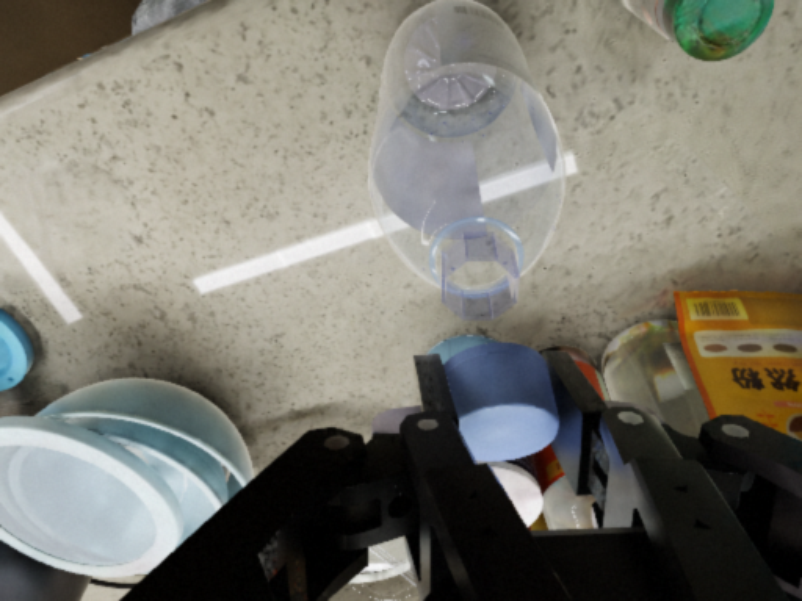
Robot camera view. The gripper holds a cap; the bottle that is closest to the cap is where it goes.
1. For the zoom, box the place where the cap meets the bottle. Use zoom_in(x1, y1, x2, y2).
zoom_in(350, 200, 640, 490)
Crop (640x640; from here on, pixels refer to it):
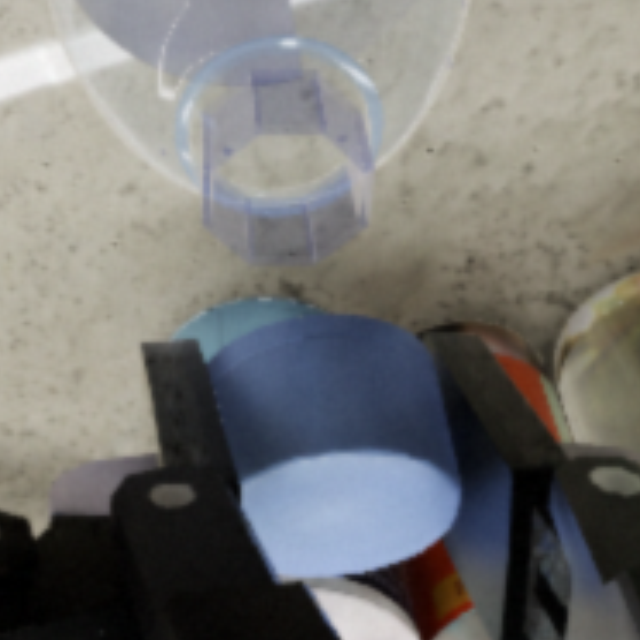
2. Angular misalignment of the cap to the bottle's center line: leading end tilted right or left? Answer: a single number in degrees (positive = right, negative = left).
-1
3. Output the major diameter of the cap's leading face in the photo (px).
243 px
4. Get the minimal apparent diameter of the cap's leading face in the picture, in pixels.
137 px
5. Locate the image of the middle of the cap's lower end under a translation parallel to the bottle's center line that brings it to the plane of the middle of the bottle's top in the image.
(297, 256)
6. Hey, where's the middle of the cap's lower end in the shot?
(314, 387)
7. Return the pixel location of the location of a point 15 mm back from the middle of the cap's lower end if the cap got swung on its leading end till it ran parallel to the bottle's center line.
(326, 476)
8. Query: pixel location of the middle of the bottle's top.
(287, 198)
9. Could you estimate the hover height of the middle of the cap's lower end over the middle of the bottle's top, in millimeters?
26.8 mm
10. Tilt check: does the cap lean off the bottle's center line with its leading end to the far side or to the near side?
Near side
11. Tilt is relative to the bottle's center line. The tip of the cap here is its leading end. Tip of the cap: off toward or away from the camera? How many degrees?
Toward, 13°
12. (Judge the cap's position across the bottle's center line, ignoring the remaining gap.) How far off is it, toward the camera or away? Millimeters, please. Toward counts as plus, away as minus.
-10.1 mm
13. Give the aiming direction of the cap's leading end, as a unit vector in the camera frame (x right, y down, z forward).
[-0.03, -0.74, 0.67]
